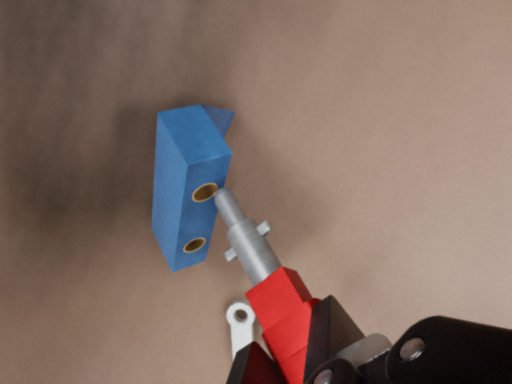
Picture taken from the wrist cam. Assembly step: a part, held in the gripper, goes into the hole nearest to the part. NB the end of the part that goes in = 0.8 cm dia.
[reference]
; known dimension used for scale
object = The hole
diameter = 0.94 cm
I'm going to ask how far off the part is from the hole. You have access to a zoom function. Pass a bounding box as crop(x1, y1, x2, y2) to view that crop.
crop(180, 140, 280, 240)
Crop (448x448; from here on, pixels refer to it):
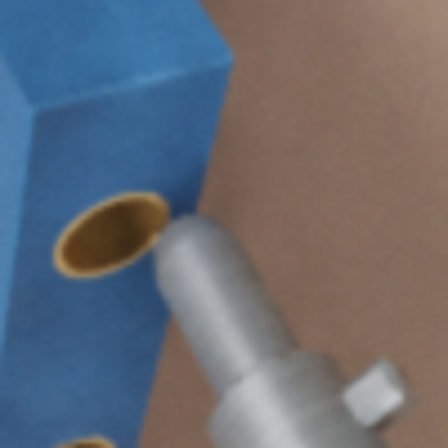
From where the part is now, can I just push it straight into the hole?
No. Tilt the part's back end 2° away from the camera, pivoting on its leading end. Move the part 5 mm left. Then push it straight in.
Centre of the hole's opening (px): (112, 235)
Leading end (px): (182, 233)
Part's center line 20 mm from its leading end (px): (284, 416)
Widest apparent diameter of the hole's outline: 110 px
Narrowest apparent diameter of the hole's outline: 58 px
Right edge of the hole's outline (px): (160, 208)
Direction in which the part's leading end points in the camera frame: [-0.45, -0.73, 0.51]
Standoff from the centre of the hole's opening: 3 mm
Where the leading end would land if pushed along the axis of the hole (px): (166, 207)
